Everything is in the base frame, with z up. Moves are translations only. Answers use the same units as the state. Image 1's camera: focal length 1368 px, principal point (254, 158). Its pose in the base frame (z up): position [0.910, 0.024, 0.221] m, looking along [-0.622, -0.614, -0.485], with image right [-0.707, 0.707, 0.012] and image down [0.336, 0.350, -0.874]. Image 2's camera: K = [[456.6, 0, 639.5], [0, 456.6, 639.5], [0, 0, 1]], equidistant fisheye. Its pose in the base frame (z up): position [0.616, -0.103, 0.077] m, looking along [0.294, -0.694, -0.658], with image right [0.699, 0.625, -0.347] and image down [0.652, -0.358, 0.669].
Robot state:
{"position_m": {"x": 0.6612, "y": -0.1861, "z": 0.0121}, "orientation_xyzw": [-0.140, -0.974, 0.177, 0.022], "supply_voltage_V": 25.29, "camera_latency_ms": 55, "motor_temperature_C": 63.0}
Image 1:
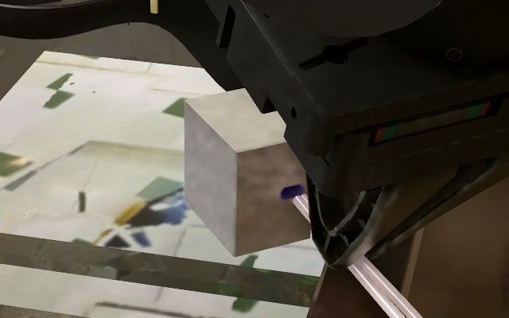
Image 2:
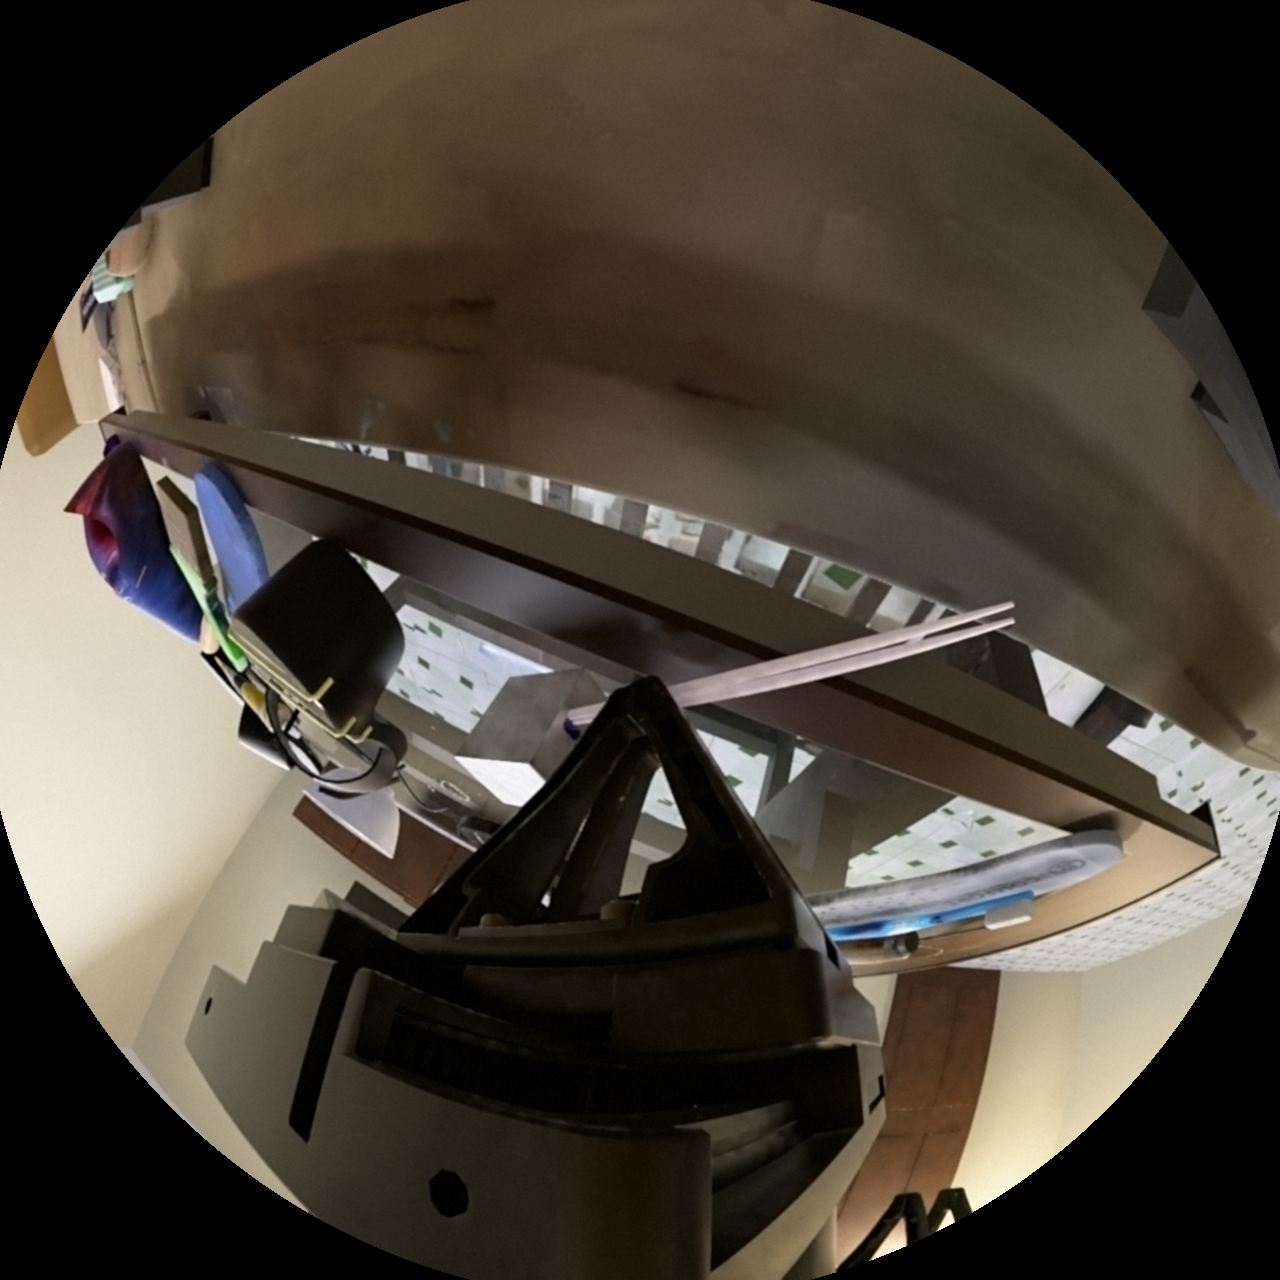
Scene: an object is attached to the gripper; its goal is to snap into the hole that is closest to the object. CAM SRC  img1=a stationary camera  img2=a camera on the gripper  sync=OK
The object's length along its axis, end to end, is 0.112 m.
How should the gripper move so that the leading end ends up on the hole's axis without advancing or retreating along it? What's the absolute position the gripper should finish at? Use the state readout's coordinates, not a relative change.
{"x": 0.6634, "y": -0.1868, "z": 0.0146}
